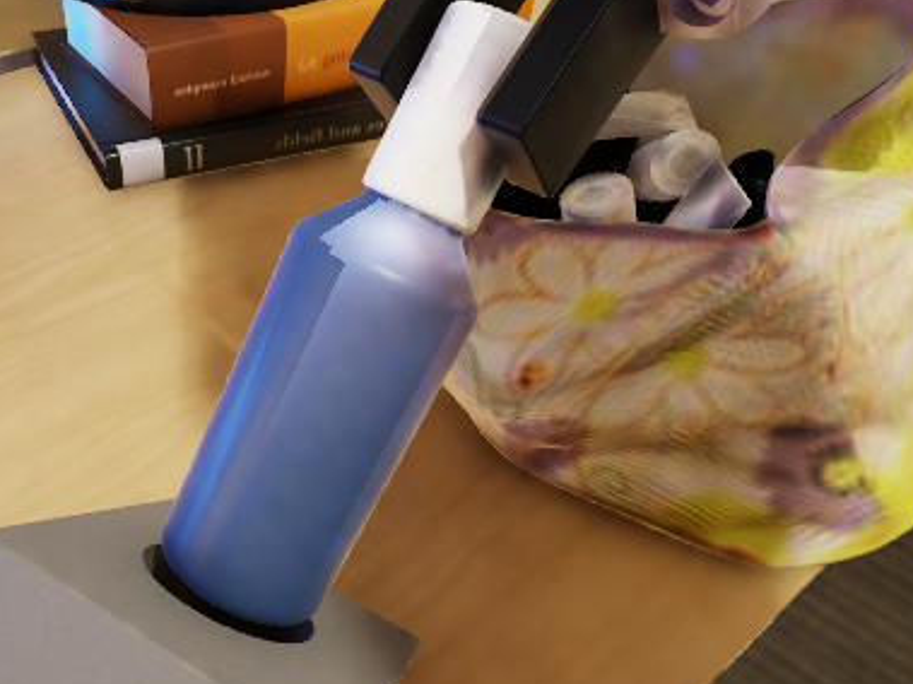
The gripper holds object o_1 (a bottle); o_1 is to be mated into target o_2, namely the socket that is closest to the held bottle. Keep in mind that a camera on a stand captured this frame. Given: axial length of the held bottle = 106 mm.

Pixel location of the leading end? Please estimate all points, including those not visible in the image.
(237, 573)
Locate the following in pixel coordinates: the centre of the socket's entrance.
(229, 589)
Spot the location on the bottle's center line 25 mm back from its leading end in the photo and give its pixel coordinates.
(289, 473)
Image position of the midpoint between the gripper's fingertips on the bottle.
(451, 132)
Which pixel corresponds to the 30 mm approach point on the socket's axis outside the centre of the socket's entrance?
(290, 460)
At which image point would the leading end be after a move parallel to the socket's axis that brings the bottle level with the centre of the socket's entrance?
(229, 589)
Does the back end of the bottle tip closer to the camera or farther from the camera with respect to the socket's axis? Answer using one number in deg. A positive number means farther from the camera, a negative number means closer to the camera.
-10
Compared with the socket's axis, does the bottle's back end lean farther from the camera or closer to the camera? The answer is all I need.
closer
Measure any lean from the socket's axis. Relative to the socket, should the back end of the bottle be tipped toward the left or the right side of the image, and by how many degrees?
Toward the left side, 2 degrees
